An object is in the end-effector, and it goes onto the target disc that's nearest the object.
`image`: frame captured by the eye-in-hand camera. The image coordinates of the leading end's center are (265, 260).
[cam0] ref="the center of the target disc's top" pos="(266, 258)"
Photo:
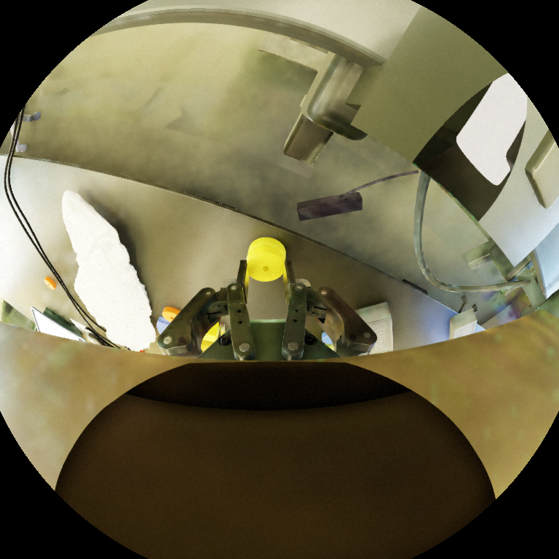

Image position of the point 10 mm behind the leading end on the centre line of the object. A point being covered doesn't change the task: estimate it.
(265, 268)
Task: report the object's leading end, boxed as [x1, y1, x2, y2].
[246, 245, 284, 273]
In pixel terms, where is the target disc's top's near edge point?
(268, 244)
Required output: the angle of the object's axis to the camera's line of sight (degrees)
43°
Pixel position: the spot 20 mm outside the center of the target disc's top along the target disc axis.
(264, 274)
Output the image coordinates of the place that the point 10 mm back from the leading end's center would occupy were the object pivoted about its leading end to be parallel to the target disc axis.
(264, 268)
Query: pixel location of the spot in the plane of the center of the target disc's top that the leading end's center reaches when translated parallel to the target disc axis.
(265, 258)
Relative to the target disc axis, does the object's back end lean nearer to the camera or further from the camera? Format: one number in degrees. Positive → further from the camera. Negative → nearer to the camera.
-2
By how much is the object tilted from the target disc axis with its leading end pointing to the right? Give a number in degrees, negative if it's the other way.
-7
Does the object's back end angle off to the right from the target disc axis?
yes
